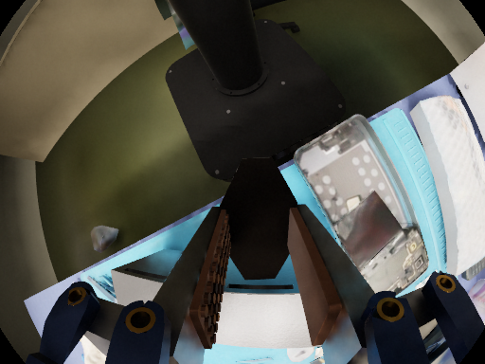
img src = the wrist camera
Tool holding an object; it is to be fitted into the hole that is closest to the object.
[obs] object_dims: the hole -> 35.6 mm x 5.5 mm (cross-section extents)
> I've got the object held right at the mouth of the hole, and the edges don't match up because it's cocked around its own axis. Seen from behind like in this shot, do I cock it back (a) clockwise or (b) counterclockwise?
a

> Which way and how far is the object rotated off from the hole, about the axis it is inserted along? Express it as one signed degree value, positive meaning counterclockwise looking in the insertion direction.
+9°

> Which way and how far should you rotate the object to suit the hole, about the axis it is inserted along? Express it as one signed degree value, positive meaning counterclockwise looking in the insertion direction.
-9°

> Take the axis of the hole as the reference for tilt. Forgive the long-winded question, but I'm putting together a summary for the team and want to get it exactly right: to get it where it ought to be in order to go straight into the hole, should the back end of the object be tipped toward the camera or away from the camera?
Away

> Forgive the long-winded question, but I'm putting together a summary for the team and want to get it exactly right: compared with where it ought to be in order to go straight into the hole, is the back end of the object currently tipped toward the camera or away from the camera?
Toward
